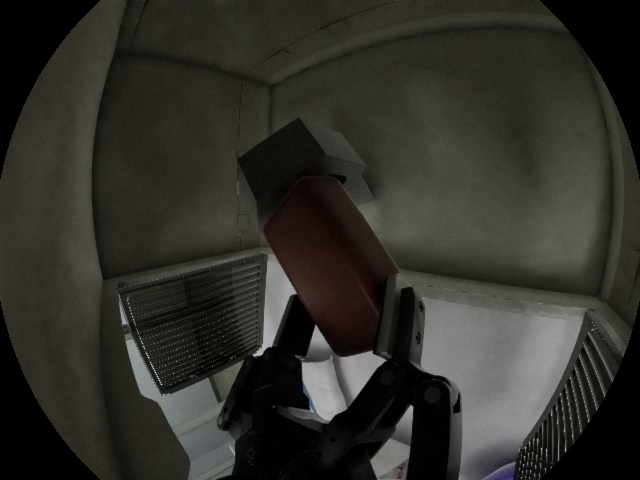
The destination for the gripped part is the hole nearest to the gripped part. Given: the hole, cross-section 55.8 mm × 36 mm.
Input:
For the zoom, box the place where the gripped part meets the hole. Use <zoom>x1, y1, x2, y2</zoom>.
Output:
<zoom>150, 80, 480, 410</zoom>
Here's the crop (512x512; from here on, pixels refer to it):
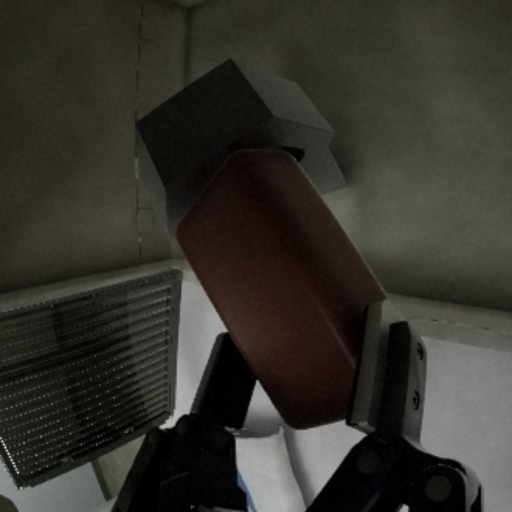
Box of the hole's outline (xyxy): [189, 142, 311, 224]
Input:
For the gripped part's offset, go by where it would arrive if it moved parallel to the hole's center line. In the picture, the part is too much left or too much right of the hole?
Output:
Too much left
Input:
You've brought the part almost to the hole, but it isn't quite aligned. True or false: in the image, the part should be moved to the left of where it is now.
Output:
False
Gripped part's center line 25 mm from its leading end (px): (256, 237)
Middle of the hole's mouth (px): (249, 186)
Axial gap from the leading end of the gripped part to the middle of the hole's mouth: 2.8 mm
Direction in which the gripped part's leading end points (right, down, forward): [-0.52, -0.83, 0.20]
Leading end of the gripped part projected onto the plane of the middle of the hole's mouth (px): (221, 181)
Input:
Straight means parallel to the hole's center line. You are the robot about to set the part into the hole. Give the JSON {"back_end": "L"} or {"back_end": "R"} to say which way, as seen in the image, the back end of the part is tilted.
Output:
{"back_end": "R"}
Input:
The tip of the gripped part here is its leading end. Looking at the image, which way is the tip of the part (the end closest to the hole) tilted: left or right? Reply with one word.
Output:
left
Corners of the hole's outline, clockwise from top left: (262, 142), (311, 150), (241, 217), (189, 224)
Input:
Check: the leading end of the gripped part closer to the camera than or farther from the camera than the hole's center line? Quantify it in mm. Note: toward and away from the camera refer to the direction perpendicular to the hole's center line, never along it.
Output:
19.1 mm closer
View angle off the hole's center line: 66.7°
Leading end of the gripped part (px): (224, 187)
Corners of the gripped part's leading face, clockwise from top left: (231, 146), (281, 147), (220, 216), (172, 225)
